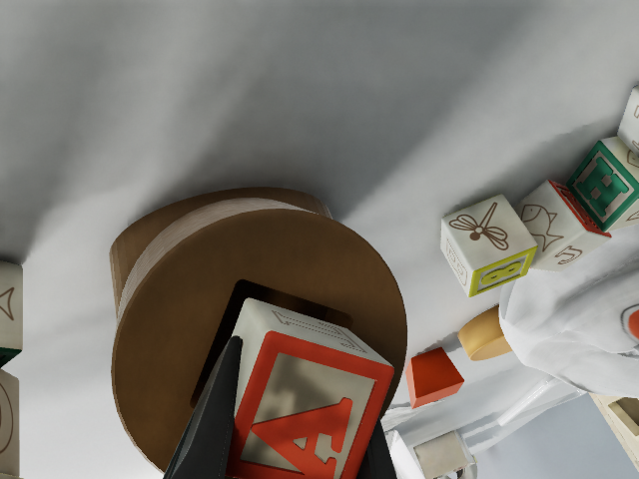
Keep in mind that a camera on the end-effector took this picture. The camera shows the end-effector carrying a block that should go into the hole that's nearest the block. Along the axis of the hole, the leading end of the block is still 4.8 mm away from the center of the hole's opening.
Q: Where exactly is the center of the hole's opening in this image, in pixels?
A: x=275, y=359
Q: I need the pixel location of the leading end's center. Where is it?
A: x=279, y=366
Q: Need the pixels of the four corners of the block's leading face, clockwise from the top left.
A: x=245, y=295, x=349, y=327, x=311, y=433, x=203, y=408
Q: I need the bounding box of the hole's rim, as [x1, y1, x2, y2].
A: [187, 277, 355, 433]
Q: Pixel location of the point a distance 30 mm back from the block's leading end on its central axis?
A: x=310, y=418
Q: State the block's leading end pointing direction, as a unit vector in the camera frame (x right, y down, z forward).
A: [-0.29, -0.10, 0.95]
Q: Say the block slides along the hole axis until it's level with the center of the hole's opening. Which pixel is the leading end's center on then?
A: x=274, y=359
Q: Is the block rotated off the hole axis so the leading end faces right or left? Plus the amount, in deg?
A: right, 3°
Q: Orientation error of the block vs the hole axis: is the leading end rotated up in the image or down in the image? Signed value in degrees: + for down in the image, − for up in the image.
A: 4
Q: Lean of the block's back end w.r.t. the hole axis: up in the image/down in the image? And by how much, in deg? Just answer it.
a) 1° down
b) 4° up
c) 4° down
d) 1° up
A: b
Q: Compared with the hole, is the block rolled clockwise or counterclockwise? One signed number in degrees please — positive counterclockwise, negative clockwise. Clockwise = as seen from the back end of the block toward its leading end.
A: 1
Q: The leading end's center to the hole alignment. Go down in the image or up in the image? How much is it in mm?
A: 0 mm
